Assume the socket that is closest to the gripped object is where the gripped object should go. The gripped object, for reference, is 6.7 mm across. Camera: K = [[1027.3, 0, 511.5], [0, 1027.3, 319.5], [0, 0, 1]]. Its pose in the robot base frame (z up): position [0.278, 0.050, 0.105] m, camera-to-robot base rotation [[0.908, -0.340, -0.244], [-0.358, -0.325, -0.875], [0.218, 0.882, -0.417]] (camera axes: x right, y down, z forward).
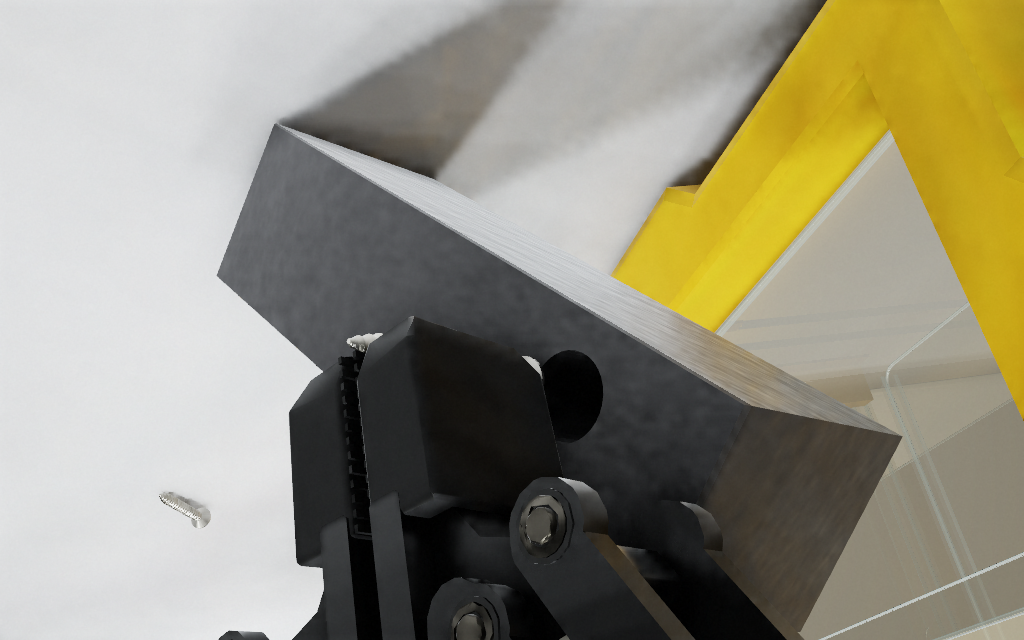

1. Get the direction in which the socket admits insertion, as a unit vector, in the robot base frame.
[0.39, -0.92, 0.00]
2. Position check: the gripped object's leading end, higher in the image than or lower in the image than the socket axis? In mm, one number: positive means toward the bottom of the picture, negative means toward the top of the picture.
-0.4
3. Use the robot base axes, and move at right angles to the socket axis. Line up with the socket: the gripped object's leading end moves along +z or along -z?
+z
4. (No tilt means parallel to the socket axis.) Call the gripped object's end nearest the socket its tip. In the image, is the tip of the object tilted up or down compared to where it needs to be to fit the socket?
down
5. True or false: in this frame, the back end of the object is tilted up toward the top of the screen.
True
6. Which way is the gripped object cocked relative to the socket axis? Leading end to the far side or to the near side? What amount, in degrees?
0°
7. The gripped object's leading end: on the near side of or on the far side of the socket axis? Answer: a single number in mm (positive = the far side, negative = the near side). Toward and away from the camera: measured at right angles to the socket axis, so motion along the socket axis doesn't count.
6.4
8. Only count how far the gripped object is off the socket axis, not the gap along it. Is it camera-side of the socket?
No.
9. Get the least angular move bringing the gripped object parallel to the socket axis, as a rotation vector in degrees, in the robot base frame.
[2, 1, 2]
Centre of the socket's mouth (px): [566, 396]
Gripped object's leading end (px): [523, 385]
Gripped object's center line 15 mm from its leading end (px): [427, 361]
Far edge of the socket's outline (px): [532, 390]
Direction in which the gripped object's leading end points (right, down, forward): [0.67, 0.21, 0.71]
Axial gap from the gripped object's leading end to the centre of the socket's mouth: 0.3 mm
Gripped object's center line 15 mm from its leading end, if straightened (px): [424, 368]
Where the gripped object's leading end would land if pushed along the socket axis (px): [524, 385]
